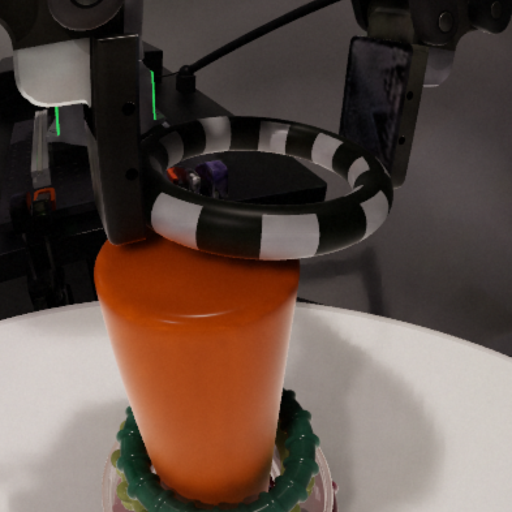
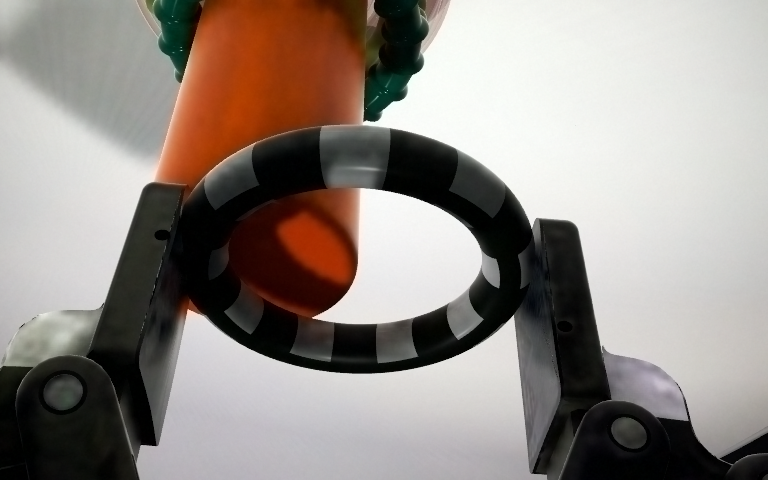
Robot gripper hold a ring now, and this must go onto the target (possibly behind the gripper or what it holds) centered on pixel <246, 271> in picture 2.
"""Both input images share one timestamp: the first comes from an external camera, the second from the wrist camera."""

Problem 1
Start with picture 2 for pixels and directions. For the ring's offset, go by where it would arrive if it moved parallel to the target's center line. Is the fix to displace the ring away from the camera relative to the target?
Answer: Yes
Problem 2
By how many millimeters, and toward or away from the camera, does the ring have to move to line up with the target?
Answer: 14.1 mm away from the camera.
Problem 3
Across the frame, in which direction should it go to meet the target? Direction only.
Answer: left
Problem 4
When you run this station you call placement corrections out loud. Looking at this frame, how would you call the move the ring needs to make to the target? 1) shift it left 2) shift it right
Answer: 1
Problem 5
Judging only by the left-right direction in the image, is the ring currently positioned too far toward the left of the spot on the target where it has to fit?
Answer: No
